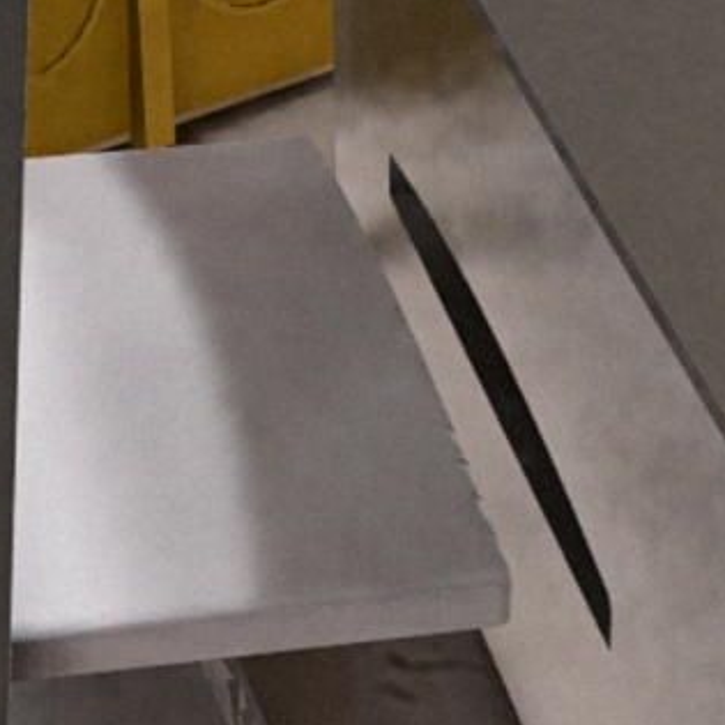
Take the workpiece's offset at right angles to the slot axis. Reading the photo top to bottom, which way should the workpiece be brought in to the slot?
Toward the bottom
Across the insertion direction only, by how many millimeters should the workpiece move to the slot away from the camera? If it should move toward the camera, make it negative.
+3 mm
